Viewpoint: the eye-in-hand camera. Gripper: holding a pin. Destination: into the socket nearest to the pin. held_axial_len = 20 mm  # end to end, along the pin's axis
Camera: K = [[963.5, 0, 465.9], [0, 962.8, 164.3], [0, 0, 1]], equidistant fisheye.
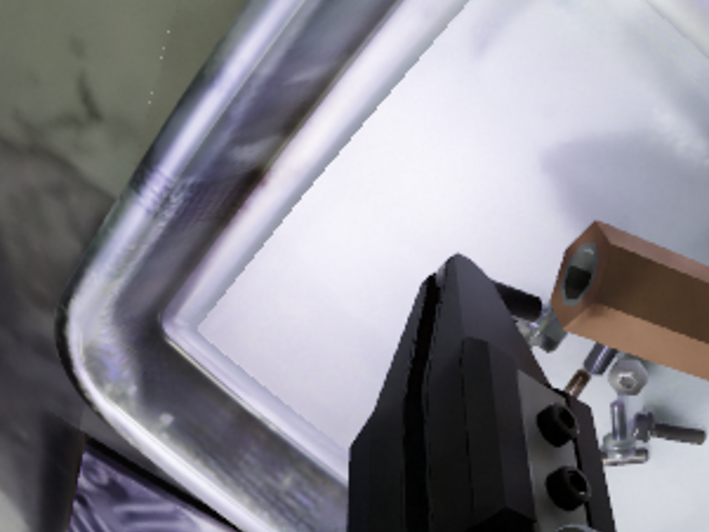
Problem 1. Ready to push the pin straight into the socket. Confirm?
No. Swing the pin's tail end 13° away from the camera, pivoting on its leading end. Shift the pin 8 mm up in the image and 5 mm towards the camera. Then guide it straight in.
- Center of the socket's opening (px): (579, 274)
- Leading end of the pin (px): (534, 310)
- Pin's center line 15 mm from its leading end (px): (465, 284)
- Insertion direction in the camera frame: [0.88, 0.37, 0.29]
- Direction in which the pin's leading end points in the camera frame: [0.79, 0.36, 0.49]
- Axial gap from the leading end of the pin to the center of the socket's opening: 3 mm
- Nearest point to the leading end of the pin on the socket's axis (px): (563, 267)
